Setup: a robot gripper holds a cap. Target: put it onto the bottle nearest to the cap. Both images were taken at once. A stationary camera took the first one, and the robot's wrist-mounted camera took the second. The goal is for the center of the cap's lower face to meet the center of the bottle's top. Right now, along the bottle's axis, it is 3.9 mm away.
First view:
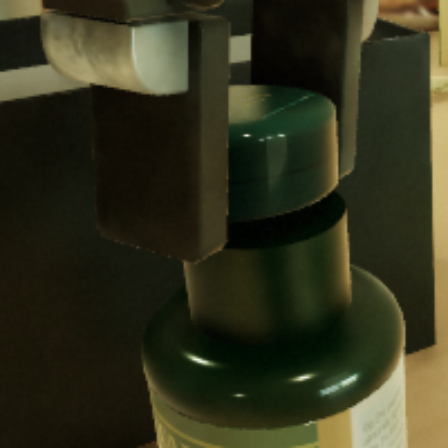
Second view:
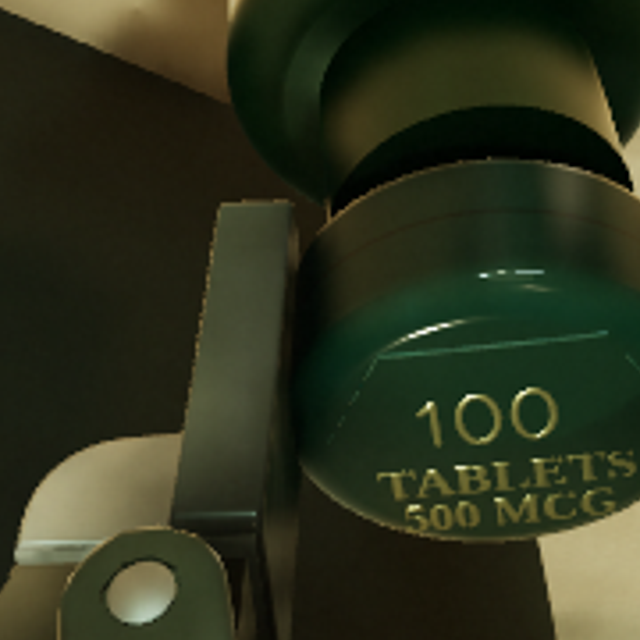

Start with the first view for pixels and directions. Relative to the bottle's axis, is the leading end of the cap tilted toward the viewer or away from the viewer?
Toward
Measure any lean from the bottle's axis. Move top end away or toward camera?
toward
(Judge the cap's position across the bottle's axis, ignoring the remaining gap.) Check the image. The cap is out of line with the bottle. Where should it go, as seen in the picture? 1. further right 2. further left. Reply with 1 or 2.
1
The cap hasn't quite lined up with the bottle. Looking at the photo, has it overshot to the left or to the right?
It has overshot to the left.
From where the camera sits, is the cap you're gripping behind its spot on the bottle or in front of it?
Behind
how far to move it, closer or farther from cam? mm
closer, 4 mm
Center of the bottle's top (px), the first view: (262,211)
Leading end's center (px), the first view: (232,187)
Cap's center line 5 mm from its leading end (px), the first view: (230,161)
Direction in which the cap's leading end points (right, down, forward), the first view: [0.05, 0.96, 0.27]
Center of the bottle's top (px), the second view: (482,222)
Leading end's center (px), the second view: (489,294)
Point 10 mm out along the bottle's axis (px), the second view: (498,300)
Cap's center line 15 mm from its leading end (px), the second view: (502,426)
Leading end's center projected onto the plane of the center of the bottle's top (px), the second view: (483,265)
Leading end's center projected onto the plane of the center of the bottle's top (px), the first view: (234,206)
